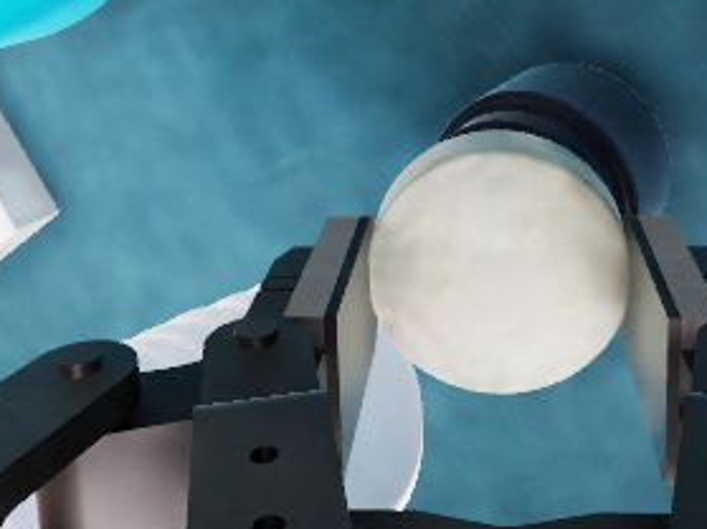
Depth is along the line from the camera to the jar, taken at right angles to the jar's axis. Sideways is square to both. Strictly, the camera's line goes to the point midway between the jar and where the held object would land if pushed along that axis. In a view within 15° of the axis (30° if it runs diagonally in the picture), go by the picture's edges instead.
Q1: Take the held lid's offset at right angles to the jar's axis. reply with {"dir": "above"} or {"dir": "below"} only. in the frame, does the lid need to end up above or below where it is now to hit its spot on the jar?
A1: {"dir": "above"}
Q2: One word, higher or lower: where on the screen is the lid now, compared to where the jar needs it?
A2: lower
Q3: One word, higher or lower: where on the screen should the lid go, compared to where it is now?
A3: higher
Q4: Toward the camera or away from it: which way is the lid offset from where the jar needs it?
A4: Toward
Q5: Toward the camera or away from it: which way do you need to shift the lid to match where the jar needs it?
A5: Away
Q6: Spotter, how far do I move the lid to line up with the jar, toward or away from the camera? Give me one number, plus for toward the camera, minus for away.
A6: -2.2 mm
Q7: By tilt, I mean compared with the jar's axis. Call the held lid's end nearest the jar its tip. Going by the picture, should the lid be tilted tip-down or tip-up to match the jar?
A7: tip-down
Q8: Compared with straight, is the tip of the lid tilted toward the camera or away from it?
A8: The tip is tilted 16° away from the camera.
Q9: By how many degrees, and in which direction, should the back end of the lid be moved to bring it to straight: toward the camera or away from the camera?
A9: 16°, away from the camera
